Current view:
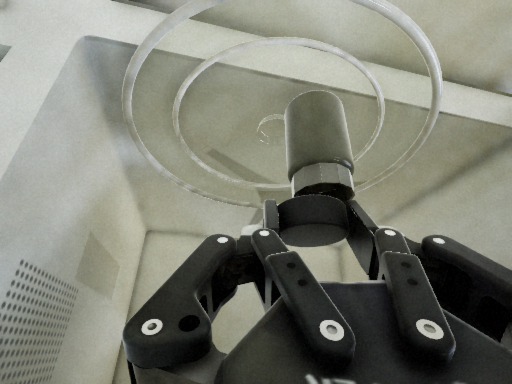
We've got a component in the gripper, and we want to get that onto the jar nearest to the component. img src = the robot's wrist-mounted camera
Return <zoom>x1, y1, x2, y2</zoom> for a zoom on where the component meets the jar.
<zoom>220, 120, 400, 300</zoom>
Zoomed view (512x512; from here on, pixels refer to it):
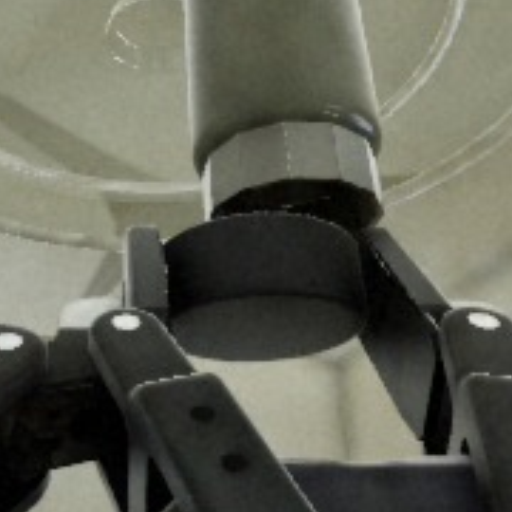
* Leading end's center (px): (253, 256)
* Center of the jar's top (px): (293, 222)
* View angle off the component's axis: 65°
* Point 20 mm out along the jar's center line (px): (303, 309)
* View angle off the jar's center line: 62°
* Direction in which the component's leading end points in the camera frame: [0.01, -0.88, 0.48]
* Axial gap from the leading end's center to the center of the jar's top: 6.3 mm
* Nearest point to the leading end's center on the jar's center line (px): (296, 248)
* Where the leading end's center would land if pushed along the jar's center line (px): (250, 229)
